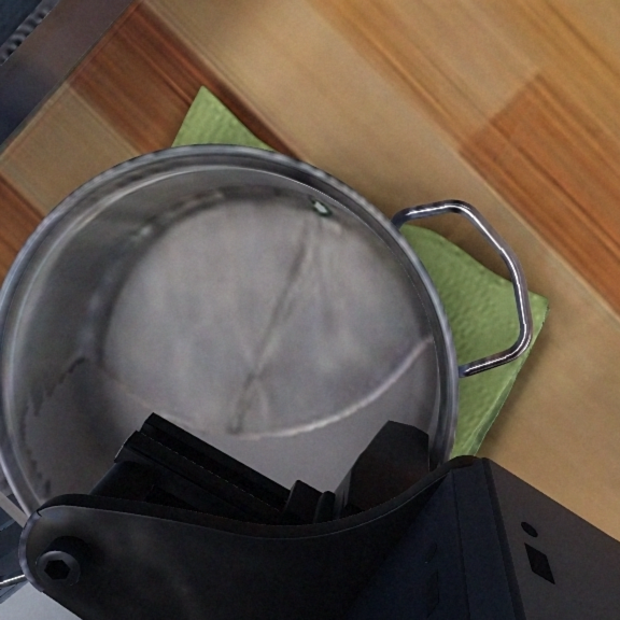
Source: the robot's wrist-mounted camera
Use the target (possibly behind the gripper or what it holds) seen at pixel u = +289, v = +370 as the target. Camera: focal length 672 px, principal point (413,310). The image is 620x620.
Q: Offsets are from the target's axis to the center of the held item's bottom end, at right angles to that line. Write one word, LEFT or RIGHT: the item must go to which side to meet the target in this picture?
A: RIGHT
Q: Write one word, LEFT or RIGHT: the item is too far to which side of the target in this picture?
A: LEFT
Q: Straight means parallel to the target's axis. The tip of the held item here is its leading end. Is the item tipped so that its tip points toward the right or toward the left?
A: Its tip points toward the right.
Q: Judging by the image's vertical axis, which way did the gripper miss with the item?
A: Up
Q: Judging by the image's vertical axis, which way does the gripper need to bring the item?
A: Down
